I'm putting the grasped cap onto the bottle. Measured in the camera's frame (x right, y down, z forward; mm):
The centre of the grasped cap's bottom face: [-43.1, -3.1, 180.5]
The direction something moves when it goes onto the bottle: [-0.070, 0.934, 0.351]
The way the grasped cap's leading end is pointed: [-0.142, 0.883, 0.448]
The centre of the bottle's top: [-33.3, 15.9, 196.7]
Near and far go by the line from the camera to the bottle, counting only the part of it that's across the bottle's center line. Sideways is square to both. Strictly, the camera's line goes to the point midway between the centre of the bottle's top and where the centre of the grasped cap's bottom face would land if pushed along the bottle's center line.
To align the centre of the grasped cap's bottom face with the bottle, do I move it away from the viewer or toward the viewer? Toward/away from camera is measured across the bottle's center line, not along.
away
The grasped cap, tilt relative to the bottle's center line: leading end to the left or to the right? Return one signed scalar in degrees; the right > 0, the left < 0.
-3
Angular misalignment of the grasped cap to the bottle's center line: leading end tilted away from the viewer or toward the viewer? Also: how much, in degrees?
away, 7 degrees
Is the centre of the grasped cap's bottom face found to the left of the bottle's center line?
yes
